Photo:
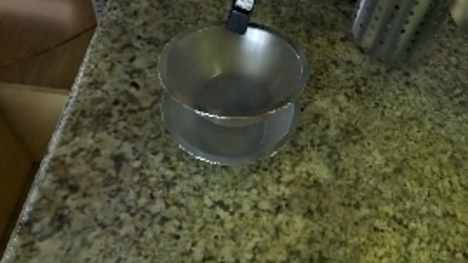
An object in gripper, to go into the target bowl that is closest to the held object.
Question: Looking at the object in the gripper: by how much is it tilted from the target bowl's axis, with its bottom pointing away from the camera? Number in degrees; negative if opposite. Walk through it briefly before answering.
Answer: If it were straight, the object would be seen about 37° from end-on
It's seen about 45° from end-on
Its rear end leans 45 - 37 = 8° away from the camera, so its bottom points towards the camera
So: -8
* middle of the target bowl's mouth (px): (232, 103)
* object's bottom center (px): (234, 100)
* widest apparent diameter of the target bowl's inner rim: 125 px
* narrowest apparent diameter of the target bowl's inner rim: 100 px
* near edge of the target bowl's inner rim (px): (228, 158)
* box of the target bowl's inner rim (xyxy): [168, 57, 293, 157]
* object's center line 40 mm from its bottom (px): (235, 70)
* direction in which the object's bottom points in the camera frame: [-0.13, 0.71, 0.70]

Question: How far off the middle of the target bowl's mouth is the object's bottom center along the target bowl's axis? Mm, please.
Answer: Hard to tell from this far: probably 0 to 12 mm. A closer look would settle it.
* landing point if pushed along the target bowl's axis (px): (234, 103)
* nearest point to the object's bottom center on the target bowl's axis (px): (233, 100)
